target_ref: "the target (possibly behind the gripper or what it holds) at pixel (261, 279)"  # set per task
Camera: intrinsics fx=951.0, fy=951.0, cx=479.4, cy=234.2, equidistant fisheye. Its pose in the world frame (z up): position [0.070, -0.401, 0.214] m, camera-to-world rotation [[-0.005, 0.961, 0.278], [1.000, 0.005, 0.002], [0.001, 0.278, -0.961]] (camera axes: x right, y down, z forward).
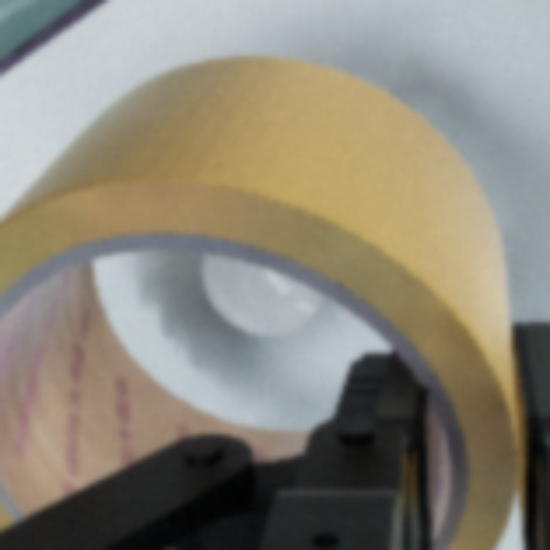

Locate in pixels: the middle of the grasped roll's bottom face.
(268, 284)

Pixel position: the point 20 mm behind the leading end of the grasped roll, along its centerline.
(249, 338)

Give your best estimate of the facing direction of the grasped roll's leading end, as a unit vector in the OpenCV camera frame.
[-0.01, -0.45, 0.89]

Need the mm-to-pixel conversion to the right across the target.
4.4

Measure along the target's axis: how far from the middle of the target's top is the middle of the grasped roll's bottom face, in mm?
18.3 mm

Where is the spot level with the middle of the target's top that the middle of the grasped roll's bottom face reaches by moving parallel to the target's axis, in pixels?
(286, 256)

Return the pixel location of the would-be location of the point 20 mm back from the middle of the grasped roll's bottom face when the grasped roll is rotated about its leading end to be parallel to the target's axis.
(245, 320)

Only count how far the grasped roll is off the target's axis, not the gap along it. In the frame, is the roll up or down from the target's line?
It's up from the line in the frame.

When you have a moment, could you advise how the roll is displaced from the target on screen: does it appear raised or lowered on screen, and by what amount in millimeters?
Raised, 5.3 mm

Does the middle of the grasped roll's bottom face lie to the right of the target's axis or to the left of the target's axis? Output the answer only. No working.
Right

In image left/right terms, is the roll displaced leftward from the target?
No

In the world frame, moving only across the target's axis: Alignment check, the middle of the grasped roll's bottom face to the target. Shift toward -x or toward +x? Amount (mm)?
5.3 mm +x

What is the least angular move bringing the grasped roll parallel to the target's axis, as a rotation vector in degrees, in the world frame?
[1, -11, 0]

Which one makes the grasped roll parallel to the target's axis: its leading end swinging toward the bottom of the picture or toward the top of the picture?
Down

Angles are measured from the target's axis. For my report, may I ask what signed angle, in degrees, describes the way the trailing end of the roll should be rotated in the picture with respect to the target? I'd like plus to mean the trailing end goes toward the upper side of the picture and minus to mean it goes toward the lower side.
+10.8°

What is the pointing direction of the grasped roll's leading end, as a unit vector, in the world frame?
[-0.19, -0.01, -0.98]

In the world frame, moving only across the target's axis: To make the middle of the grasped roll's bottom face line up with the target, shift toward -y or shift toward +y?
-y

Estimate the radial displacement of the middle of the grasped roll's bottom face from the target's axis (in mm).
8.0
